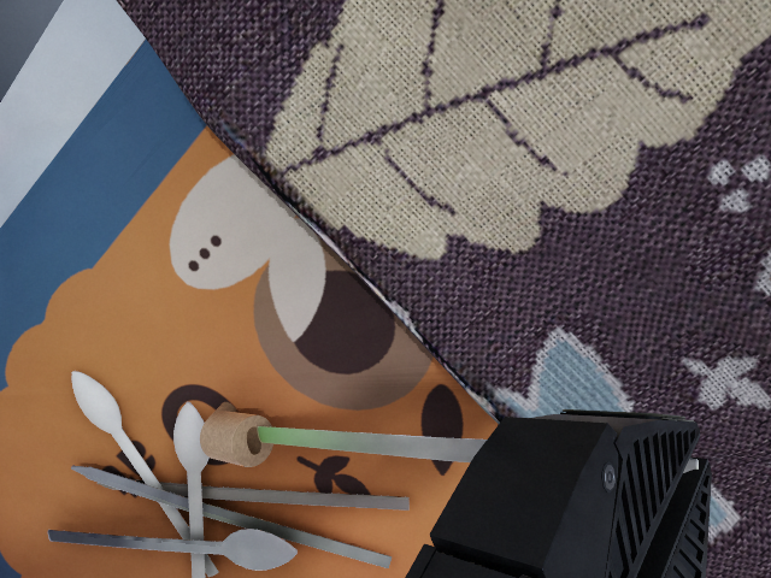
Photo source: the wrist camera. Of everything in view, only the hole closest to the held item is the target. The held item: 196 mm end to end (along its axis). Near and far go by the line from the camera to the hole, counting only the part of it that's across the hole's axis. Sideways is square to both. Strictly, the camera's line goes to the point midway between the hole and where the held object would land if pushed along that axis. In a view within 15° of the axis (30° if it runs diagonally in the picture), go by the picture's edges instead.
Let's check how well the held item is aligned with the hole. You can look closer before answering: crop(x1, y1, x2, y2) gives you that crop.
crop(190, 370, 320, 500)
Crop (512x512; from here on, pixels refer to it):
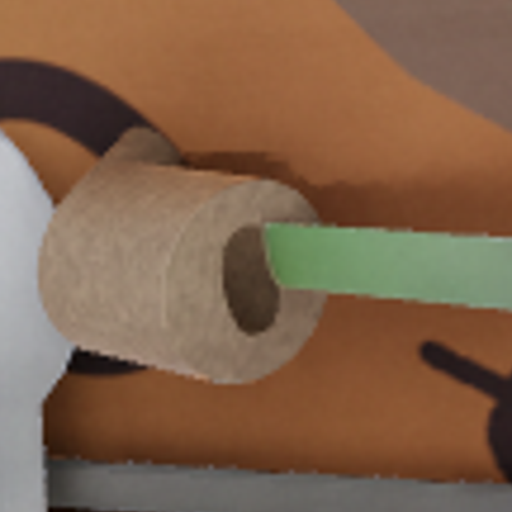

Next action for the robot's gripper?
Tilt the held item's rear end 3 degrees toward the bottom of the picture and 2 degrees further from the camera, pivoting on its leading end. Shift the held item 3.7 mm toward the bottom of the picture and 2.0 mm further from the camera. Then guide it straight in.
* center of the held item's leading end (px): (273, 254)
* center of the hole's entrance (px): (250, 280)
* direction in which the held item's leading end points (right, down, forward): [-0.73, 0.15, 0.67]
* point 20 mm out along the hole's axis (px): (342, 297)
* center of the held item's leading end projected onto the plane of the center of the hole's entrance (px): (244, 249)
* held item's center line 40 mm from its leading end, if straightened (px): (474, 288)
